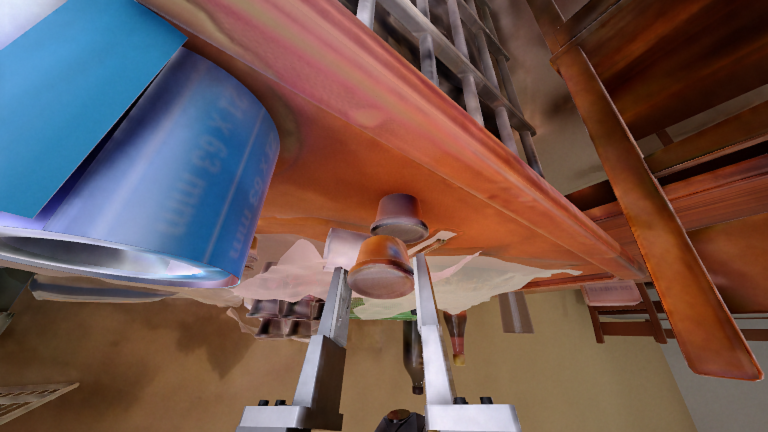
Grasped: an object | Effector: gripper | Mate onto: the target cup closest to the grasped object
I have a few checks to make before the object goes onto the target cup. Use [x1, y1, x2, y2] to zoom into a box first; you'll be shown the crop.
[290, 170, 450, 330]
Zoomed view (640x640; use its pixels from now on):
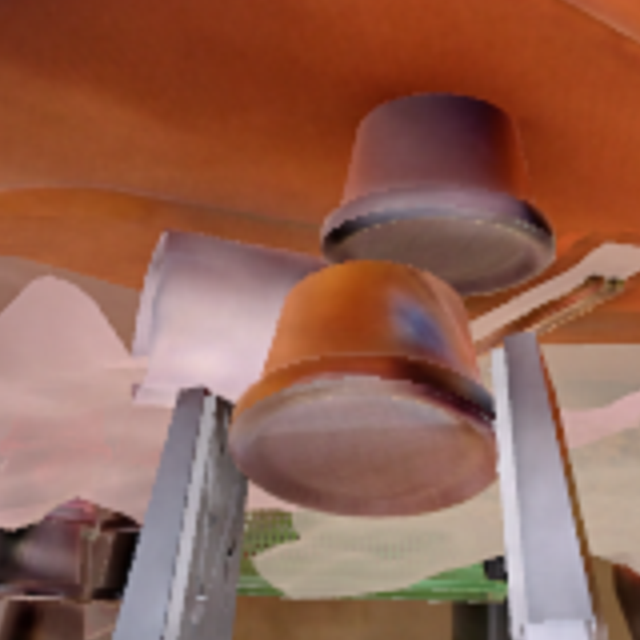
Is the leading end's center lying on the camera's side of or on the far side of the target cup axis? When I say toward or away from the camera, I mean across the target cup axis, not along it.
camera's side
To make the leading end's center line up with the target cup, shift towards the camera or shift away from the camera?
away
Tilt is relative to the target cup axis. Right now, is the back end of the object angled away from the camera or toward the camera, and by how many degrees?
Toward the camera, 17 degrees
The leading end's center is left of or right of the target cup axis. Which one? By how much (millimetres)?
10.6 mm left
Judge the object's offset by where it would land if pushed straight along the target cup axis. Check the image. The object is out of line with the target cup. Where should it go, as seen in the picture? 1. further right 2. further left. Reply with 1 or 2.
1
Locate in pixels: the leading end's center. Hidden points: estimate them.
(374, 314)
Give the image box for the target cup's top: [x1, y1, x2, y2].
[321, 211, 555, 299]
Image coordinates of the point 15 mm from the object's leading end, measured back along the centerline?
(371, 394)
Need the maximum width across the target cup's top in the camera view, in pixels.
234
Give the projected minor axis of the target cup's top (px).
88
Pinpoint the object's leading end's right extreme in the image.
(466, 315)
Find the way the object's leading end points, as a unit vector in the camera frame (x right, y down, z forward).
[0.03, -0.72, 0.69]
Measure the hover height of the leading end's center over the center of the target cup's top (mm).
12.2
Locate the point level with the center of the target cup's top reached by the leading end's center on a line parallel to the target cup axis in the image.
(376, 246)
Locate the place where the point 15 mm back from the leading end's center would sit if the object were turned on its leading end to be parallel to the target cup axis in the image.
(371, 406)
